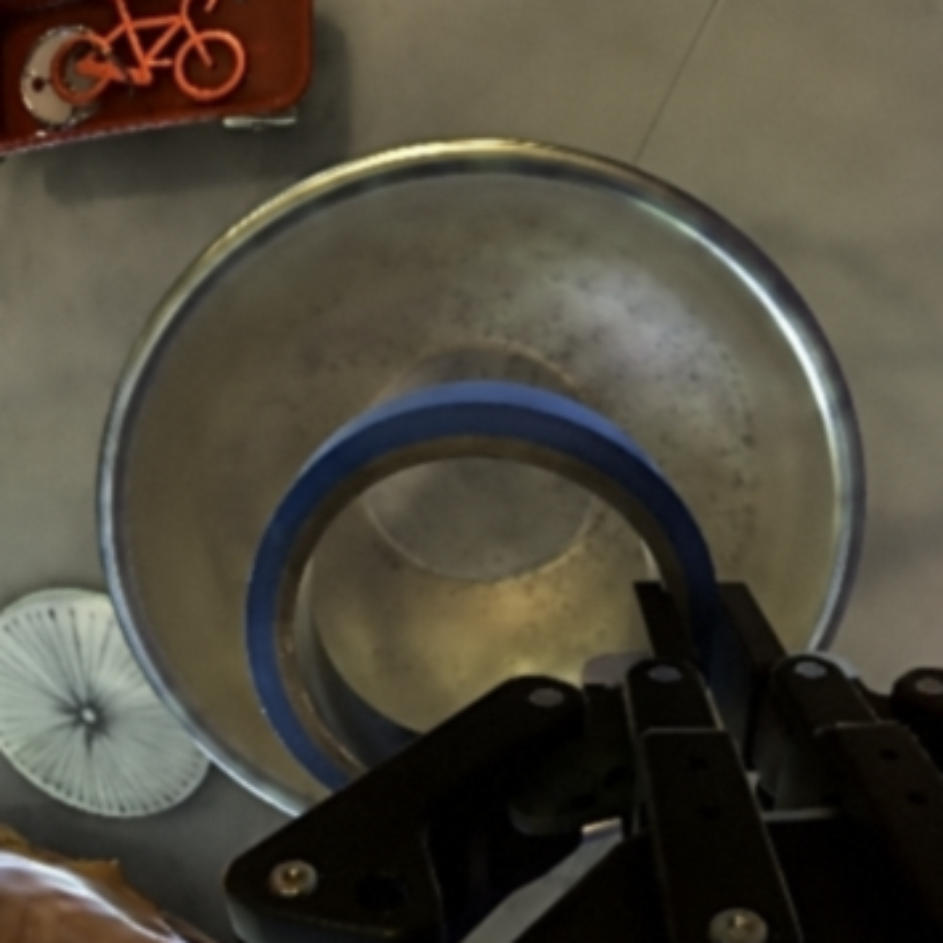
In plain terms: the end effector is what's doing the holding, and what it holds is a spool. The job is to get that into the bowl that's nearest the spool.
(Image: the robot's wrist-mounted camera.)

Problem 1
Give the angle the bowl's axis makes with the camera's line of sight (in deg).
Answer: 24 deg
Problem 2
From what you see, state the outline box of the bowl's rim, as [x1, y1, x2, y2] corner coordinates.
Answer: [114, 167, 848, 844]
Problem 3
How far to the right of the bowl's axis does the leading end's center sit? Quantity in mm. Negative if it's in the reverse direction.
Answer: -1.7
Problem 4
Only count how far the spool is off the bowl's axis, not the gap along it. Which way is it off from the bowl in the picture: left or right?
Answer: Left
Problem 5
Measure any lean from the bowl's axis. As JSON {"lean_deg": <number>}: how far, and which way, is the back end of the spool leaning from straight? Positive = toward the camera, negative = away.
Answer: {"lean_deg": 3}
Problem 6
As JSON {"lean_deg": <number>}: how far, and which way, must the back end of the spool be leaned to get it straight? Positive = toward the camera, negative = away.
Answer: {"lean_deg": -3}
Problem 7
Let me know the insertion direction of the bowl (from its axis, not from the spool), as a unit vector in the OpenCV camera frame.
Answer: [-0.07, -0.44, 0.90]
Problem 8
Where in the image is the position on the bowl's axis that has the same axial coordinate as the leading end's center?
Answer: (488, 605)
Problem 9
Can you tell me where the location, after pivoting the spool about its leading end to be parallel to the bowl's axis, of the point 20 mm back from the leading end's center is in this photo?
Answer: (482, 644)
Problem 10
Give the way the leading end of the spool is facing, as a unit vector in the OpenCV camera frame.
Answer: [-0.05, -0.39, 0.92]
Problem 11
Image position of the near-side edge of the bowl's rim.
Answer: (466, 159)
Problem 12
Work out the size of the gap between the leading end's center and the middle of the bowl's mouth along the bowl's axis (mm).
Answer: 23.9 mm
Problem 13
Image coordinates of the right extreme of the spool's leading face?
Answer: (694, 587)
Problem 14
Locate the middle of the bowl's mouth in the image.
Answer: (485, 560)
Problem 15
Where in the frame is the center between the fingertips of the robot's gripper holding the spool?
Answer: (685, 626)
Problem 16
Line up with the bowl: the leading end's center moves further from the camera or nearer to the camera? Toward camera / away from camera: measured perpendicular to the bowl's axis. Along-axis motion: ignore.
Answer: Further
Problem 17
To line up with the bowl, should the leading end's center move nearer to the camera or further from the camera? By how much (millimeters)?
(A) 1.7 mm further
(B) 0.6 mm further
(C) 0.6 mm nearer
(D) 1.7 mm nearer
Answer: A
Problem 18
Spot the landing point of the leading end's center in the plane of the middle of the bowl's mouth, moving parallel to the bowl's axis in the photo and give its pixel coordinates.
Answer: (477, 554)
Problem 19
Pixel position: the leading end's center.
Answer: (479, 598)
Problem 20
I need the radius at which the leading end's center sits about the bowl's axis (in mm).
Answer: 2.4 mm
